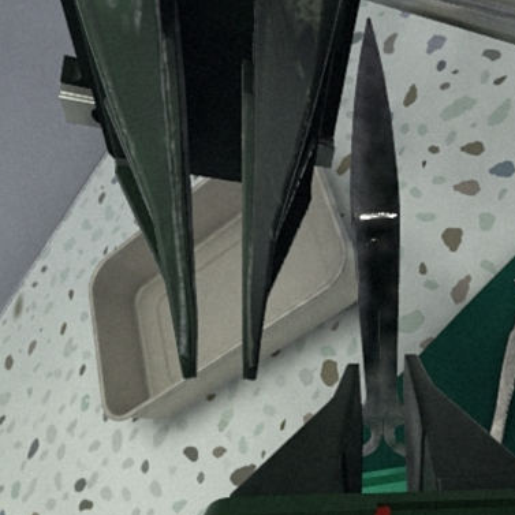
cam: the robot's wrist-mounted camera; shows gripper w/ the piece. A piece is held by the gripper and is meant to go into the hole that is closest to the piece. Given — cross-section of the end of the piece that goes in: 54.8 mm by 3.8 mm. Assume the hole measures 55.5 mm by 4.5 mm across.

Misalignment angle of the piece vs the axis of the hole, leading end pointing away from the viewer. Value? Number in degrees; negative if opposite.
-6
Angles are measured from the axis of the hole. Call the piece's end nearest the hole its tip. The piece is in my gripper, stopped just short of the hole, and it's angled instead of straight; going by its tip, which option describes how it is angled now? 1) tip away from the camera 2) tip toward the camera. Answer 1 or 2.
2
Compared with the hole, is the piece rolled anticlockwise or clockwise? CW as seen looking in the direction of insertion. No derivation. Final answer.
clockwise
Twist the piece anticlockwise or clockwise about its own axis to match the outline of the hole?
anticlockwise
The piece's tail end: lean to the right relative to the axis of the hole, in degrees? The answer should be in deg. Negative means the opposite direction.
1
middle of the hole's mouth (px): [385, 479]
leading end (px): [383, 456]
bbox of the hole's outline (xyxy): [320, 465, 448, 494]
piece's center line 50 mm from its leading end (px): [380, 363]
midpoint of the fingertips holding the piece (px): [382, 386]
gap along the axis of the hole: 20 mm
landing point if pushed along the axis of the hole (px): [385, 480]
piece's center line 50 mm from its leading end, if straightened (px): [379, 375]
